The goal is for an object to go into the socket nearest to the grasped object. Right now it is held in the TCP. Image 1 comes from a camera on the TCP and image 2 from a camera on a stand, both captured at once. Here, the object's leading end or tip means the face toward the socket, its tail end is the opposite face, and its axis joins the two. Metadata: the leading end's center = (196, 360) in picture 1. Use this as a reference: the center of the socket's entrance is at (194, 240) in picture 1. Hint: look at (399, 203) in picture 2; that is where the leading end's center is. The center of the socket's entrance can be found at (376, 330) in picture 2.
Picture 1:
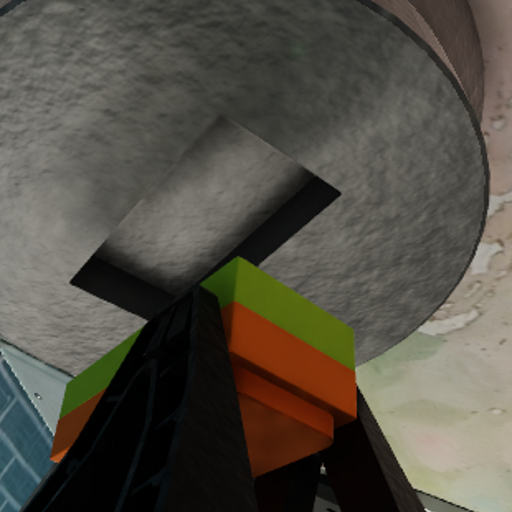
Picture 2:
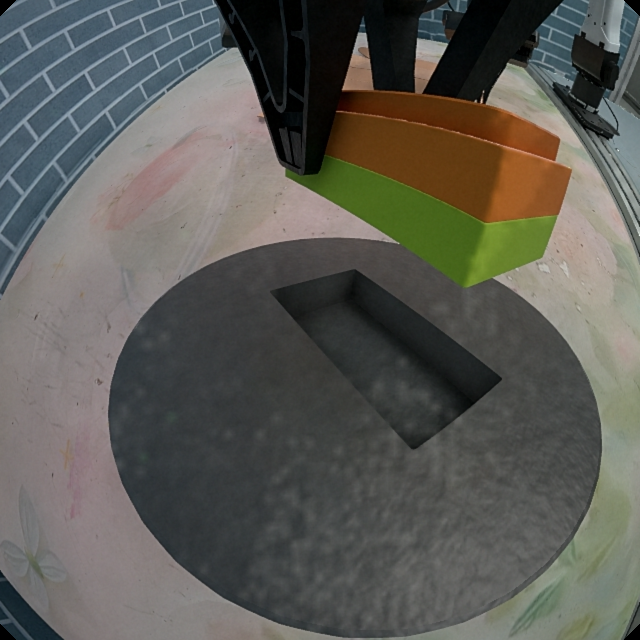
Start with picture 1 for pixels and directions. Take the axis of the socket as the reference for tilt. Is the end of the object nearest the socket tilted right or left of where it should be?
right
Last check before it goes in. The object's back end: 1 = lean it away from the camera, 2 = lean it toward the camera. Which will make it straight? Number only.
2
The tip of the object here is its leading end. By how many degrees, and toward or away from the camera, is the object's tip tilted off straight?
2 degrees, toward the camera.
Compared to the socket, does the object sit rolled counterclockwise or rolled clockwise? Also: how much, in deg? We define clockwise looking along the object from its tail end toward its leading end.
2 deg clockwise
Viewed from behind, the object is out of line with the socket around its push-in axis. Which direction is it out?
Clockwise
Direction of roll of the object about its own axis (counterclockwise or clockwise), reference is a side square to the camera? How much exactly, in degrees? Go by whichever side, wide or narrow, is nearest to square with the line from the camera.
34 deg clockwise
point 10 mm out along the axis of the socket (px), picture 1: (193, 270)
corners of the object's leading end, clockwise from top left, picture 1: (65, 383), (238, 254), (355, 330), (168, 431)
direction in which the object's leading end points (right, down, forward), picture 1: [0.07, -0.76, 0.64]
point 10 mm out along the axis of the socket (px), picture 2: (381, 301)
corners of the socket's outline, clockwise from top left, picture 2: (268, 291), (355, 268), (503, 378), (413, 451)
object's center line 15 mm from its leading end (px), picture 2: (408, 141)
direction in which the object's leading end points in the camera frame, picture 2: [-0.04, 0.76, 0.65]
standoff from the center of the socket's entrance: 0.0363 m
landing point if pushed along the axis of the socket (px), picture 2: (378, 327)
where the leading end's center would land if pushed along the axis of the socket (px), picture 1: (202, 241)
